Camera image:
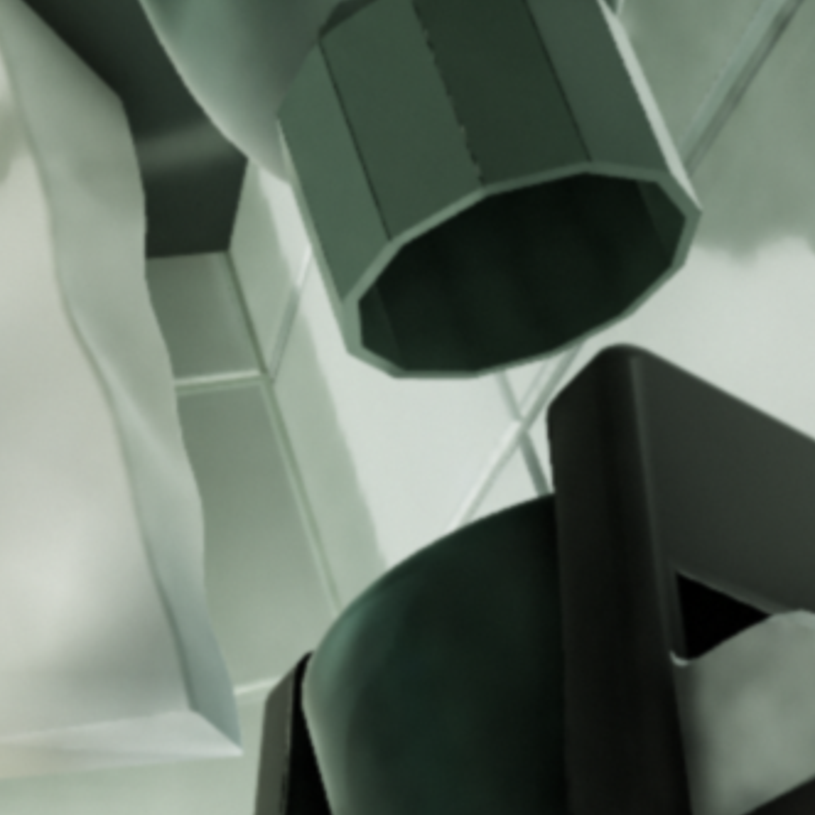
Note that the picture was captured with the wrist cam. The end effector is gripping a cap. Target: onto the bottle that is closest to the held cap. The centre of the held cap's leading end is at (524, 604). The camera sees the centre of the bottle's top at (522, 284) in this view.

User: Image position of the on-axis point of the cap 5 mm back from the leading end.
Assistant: (545, 660)
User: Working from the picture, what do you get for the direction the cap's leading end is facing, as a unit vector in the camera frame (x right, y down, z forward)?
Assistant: [-0.33, -0.86, 0.40]
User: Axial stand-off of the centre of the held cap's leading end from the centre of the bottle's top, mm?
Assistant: 29 mm
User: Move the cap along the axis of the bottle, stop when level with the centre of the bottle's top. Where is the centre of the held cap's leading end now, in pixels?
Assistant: (413, 296)
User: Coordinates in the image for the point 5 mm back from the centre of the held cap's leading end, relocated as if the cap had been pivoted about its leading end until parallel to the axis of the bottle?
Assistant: (545, 662)
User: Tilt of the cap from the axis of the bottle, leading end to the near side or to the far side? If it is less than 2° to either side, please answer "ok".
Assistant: far side
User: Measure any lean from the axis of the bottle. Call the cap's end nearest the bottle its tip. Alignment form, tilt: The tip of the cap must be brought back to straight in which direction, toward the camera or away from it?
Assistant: The tip must be brought back 8° toward the camera.
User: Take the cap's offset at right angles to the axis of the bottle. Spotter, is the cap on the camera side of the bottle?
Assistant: Yes
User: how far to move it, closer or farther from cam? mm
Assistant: farther, 5 mm
